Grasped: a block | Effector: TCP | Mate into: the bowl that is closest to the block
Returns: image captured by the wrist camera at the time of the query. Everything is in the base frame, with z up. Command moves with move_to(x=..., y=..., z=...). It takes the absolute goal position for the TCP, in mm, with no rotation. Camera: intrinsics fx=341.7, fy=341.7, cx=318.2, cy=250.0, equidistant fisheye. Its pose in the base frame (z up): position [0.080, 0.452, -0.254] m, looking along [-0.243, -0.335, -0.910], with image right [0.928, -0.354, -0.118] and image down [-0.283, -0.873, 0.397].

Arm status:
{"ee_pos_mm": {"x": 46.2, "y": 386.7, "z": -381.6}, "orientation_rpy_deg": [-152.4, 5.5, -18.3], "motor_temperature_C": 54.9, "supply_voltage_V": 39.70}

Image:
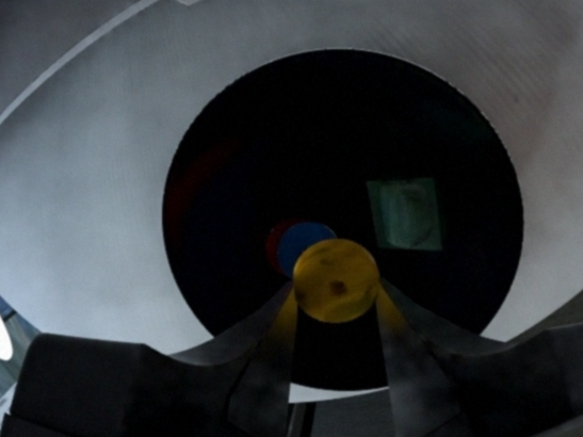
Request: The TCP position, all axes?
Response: {"x": 46.2, "y": 386.7, "z": -381.6}
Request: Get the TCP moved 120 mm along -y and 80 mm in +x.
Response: move_to(x=126.2, y=266.7, z=-381.6)
